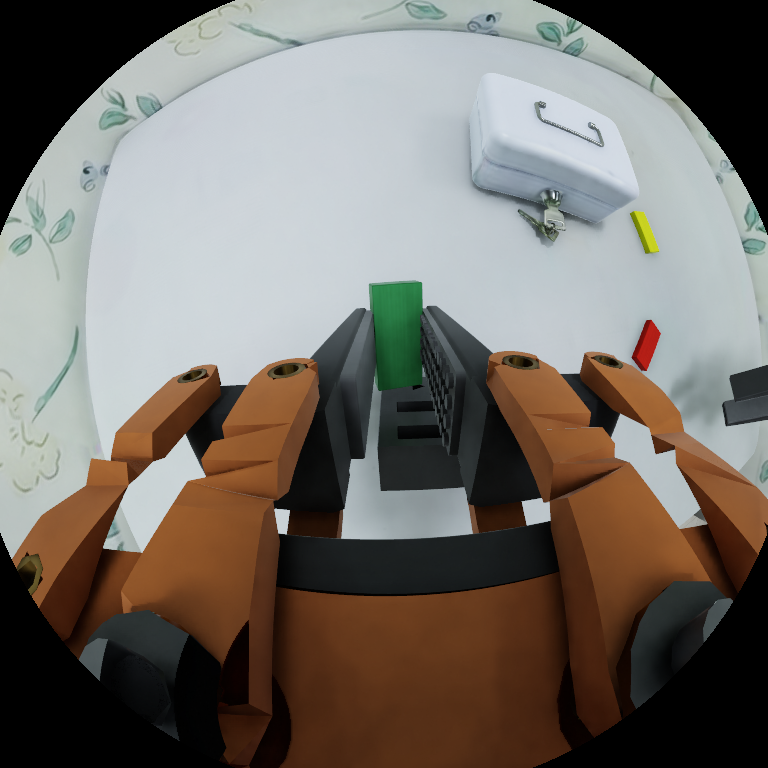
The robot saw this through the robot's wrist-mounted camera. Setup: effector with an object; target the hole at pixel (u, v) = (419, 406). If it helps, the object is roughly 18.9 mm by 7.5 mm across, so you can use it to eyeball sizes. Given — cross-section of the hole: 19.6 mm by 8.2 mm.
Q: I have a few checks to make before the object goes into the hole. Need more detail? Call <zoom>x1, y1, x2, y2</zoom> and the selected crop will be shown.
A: <zoom>330, 230, 560, 460</zoom>
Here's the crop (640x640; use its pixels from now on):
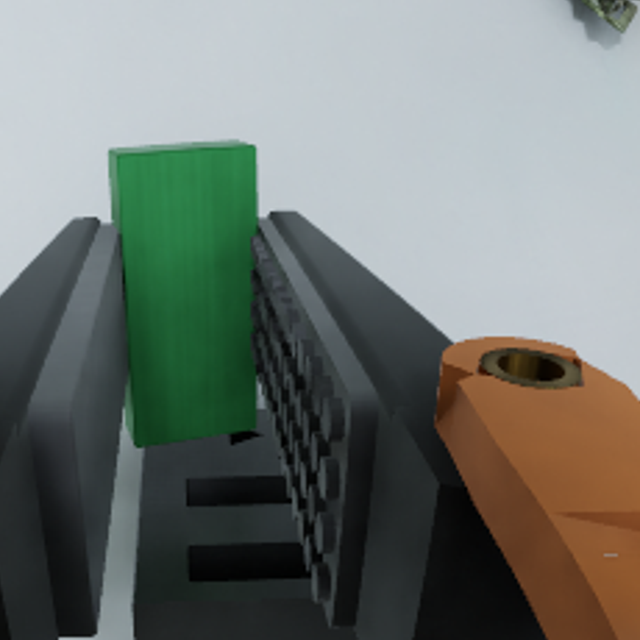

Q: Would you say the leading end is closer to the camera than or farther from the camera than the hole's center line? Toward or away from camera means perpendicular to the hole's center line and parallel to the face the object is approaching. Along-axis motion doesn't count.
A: Farther

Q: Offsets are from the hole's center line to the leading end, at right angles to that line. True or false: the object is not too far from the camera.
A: False

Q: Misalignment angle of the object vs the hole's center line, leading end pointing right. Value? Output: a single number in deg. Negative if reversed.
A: 0
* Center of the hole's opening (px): [249, 490]

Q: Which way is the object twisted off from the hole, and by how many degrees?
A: Counterclockwise, 15°

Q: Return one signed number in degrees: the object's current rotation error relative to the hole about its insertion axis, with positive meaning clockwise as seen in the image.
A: -15
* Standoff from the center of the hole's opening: 9 mm
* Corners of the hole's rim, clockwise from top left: [185, 478], [308, 474], [316, 502], [186, 506]

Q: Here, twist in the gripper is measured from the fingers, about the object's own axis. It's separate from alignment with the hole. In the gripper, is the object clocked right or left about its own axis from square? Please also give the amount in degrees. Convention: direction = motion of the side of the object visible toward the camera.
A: 14° right
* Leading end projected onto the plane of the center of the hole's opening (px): [192, 479]

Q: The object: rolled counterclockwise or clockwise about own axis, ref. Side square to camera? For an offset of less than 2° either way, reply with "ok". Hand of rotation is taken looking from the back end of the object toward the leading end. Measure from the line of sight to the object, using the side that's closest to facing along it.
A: Counterclockwise
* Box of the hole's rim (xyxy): [185, 474, 316, 506]
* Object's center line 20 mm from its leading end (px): [187, 303]
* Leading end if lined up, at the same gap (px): [250, 439]
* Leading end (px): [191, 429]
